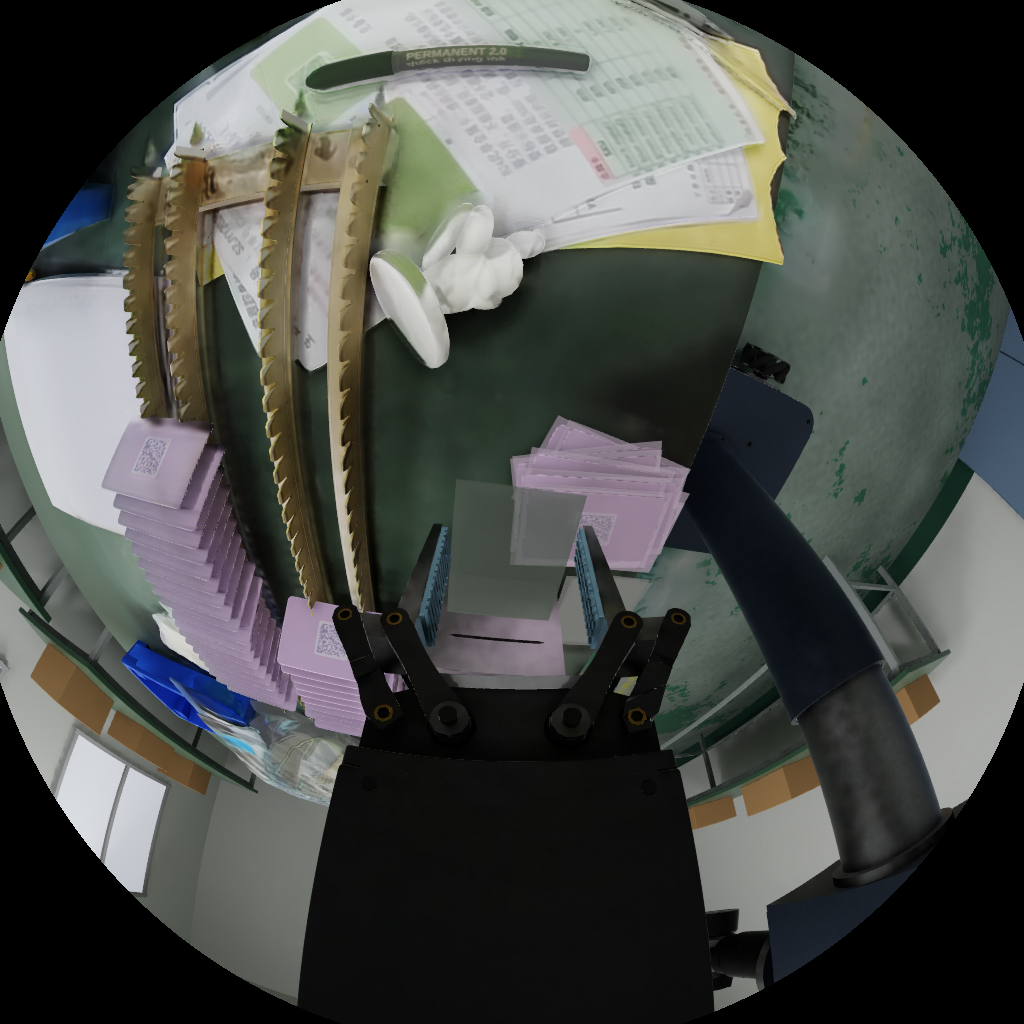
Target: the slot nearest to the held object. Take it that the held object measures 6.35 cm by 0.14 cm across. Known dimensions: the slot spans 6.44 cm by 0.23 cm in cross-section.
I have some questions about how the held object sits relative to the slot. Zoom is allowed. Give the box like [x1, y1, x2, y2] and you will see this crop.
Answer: [380, 420, 620, 660]
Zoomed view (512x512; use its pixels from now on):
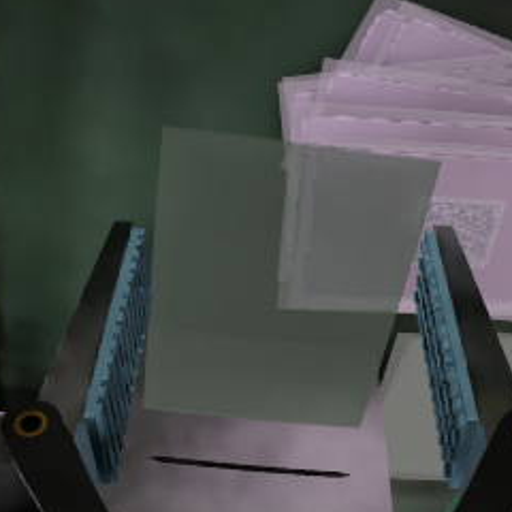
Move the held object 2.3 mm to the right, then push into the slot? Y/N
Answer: No. Swing the held object's tail end 4° toward the viewer, pivoting on its leading end. Then make that move, and slide it straight in.
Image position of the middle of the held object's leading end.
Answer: (252, 419)
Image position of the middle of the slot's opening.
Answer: (250, 468)
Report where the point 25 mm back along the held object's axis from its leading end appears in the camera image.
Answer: (264, 358)
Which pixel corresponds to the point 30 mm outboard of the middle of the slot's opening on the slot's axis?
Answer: (262, 410)
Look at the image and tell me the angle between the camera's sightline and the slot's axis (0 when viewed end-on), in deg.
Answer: 34
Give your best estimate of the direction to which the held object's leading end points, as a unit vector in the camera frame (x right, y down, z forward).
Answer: [-0.15, 0.84, 0.52]
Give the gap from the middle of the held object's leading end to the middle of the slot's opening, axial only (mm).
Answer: 25.0
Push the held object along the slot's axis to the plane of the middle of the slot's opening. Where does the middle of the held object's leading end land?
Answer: (243, 466)
